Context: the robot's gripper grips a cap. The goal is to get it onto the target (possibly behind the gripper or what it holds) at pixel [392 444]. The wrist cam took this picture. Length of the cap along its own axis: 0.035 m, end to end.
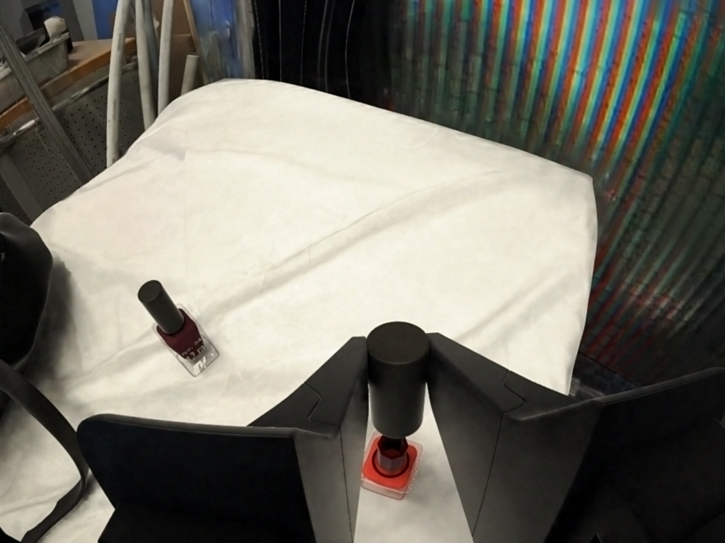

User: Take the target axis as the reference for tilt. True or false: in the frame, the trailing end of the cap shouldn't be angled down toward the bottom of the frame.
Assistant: False
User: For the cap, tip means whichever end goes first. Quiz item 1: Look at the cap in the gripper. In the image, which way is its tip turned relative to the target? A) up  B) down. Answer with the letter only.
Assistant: B
